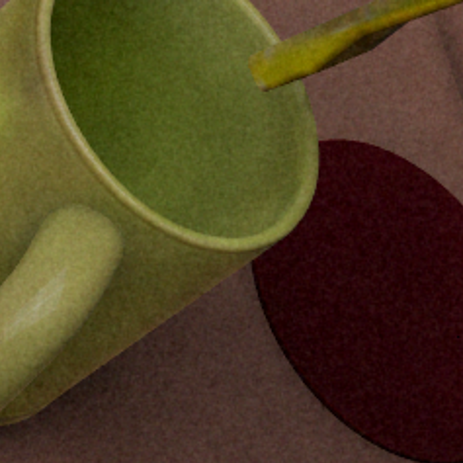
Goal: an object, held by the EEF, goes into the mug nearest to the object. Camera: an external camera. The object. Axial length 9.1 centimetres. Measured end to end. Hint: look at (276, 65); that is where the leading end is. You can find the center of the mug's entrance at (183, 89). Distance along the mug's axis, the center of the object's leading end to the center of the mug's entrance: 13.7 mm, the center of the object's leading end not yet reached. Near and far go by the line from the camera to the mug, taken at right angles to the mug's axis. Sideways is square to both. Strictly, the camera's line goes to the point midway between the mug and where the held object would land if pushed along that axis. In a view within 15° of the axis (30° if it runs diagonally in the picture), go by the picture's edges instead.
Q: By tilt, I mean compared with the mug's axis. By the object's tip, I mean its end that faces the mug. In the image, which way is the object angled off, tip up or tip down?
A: Tip up

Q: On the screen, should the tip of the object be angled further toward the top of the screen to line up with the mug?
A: No

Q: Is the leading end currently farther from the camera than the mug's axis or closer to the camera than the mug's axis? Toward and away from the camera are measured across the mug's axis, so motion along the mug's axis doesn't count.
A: farther
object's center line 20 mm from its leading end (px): (345, 38)
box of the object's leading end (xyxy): [241, 36, 311, 95]
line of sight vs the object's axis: 53.4 deg
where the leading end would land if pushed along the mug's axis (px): (238, 94)
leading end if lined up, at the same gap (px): (222, 60)
